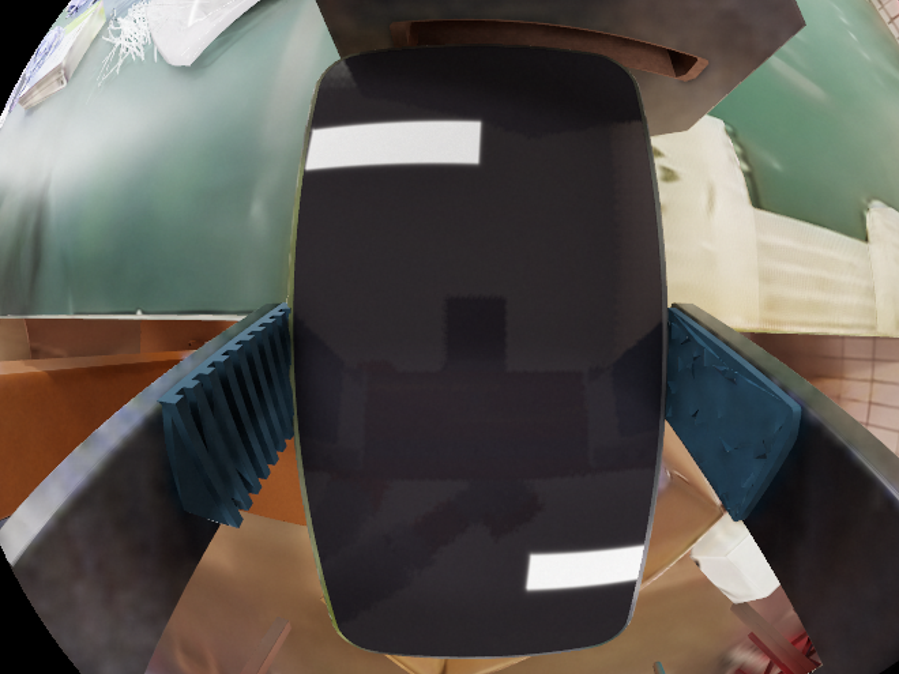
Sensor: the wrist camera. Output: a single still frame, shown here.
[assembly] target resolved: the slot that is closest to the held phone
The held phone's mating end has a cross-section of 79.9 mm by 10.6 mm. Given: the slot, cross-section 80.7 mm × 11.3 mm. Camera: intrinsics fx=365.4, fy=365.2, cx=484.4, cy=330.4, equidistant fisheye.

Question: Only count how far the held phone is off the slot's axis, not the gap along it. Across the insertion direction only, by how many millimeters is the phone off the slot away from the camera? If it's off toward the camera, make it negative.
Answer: -3.4 mm
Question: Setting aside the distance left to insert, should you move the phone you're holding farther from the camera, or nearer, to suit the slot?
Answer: Farther
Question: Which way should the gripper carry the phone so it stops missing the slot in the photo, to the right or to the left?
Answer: It should carry it to the right.
